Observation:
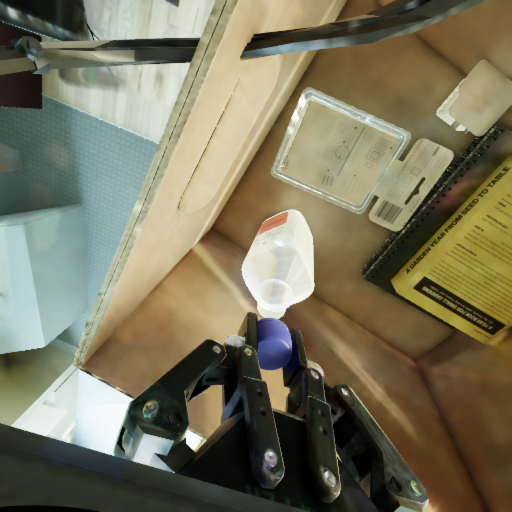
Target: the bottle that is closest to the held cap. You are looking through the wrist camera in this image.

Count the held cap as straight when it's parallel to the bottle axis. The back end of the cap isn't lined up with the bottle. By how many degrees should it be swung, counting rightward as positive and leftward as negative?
-8.9°
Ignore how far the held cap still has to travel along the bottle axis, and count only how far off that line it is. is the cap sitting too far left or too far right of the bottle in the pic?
too far right
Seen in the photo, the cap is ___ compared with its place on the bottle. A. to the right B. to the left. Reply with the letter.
A
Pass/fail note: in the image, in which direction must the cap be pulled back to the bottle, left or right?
Left
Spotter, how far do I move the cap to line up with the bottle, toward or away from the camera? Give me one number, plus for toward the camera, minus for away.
+2.6 mm
